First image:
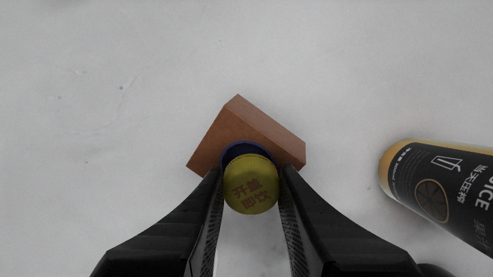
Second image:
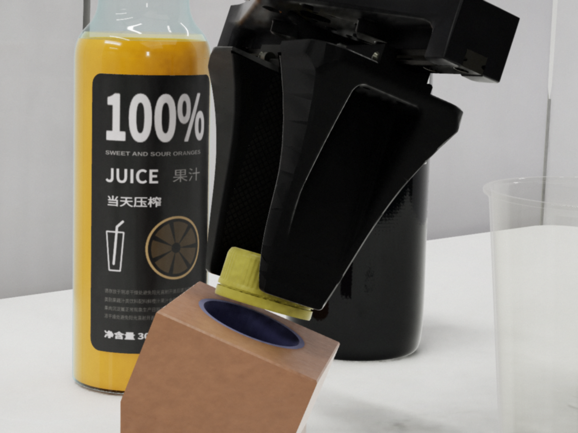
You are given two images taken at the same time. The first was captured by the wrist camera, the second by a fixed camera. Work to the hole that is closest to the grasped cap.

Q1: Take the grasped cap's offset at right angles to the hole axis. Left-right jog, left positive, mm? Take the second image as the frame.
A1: 1.1 mm

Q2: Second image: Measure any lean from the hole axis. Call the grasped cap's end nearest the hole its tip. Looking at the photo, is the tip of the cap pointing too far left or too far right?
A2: It's pointing too far right.

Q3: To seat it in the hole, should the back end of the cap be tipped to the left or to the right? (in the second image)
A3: right

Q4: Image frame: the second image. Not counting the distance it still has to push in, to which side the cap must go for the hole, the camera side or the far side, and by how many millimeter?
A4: To the camera side, 4.2 mm.

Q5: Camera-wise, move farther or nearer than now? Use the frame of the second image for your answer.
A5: Nearer

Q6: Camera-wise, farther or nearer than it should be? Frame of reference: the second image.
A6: Farther

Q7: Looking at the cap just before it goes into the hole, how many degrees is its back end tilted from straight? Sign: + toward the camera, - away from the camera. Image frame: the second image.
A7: -11°

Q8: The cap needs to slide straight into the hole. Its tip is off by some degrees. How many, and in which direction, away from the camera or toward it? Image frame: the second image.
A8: 11 degrees, toward the camera.
